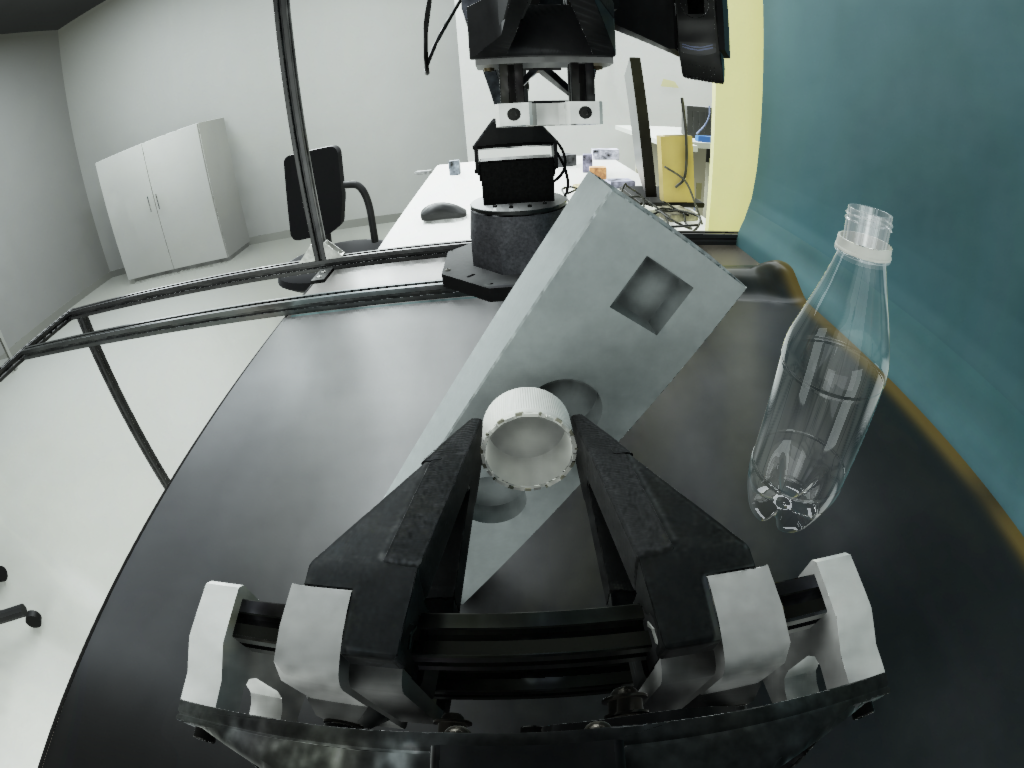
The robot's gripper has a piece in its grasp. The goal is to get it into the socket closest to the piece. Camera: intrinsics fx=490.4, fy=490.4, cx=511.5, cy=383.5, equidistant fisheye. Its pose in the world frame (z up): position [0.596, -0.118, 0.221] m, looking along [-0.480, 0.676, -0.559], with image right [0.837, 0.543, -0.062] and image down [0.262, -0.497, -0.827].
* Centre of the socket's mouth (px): [563, 412]
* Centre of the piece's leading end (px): [526, 422]
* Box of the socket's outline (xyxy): [522, 379, 602, 443]
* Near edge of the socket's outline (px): [558, 379]
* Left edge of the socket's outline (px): [523, 419]
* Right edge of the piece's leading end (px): [568, 415]
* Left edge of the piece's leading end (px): [484, 429]
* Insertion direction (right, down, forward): [-0.05, -0.56, 0.83]
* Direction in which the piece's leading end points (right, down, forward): [-0.03, -0.47, 0.88]
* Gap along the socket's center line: 16 mm
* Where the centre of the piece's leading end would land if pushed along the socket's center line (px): [522, 395]

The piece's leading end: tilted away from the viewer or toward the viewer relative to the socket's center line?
Away

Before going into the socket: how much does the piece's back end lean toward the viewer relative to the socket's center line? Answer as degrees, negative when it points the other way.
6

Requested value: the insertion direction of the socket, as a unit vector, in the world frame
[-0.59, 0.81, 0.00]

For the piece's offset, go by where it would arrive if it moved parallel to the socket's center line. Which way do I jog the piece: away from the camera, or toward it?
away

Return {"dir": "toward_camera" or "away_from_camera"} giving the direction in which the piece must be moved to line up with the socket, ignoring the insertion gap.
{"dir": "away_from_camera"}

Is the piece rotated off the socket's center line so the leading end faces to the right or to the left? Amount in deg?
0°

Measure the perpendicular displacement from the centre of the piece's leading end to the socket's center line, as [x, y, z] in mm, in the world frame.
[12.1, 8.8, -9.6]

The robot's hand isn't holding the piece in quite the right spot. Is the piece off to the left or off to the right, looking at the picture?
It's off to the left.

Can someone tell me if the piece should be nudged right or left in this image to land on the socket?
It should be nudged right.
